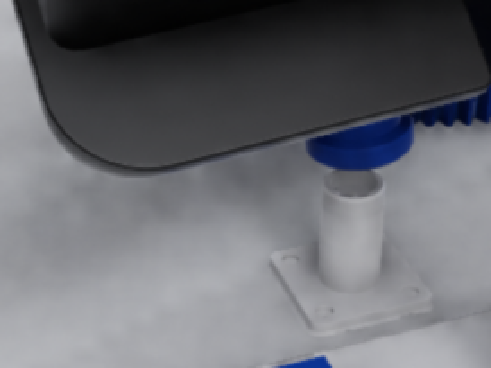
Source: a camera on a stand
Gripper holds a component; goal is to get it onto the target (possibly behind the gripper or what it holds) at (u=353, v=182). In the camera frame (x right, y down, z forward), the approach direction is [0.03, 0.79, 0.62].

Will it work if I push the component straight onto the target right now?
Not yet. Swing the component's tail end 5° right, pivoting on its leading end. Move the component 4.9 mm to the near side. Then slide it straight on.

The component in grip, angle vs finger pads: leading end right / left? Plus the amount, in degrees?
Hard to tell from this view: probably between 16° left and 16° right. I'd look again from closer, or from another side.

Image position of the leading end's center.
(359, 143)

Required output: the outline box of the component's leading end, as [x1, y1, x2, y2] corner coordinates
[305, 116, 413, 172]

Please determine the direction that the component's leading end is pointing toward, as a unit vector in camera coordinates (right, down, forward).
[0.12, 0.79, 0.60]

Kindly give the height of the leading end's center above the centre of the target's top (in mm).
2.8 mm

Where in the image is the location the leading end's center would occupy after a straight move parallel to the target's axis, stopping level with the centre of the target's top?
(358, 162)
